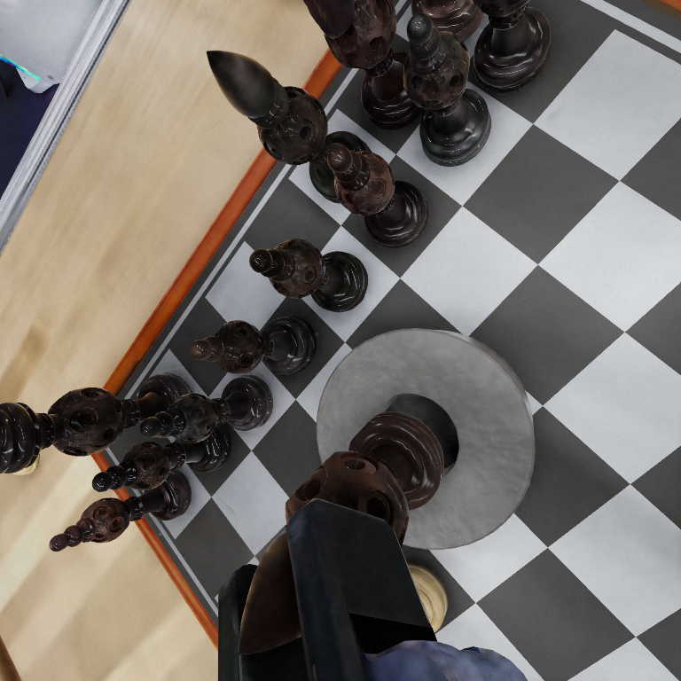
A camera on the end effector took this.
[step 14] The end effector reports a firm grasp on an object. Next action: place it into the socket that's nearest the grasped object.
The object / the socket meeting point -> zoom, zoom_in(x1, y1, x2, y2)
zoom_in(50, 271, 460, 681)
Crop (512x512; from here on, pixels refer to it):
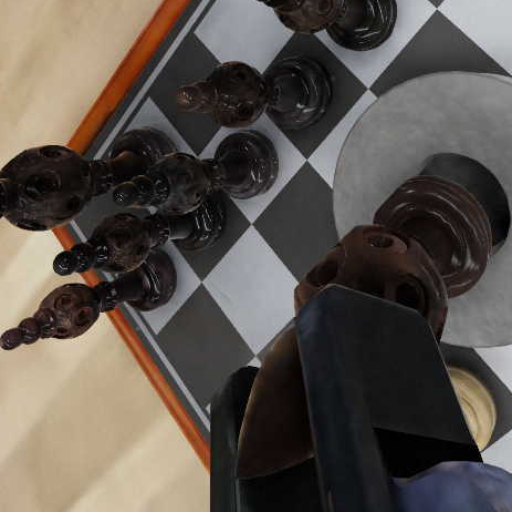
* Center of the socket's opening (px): [453, 208]
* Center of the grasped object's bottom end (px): [436, 231]
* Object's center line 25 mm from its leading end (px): [410, 263]
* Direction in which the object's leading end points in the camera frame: [0.37, -0.04, 0.93]
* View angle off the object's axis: 22.3°
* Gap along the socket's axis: 9.2 mm
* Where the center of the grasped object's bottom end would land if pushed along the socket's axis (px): [444, 222]
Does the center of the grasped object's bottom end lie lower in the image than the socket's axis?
Yes
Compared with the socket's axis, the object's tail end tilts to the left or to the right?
Right
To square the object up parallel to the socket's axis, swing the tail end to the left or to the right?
Left
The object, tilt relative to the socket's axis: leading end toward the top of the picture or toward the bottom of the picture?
Up
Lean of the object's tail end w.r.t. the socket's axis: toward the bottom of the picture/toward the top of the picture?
Down
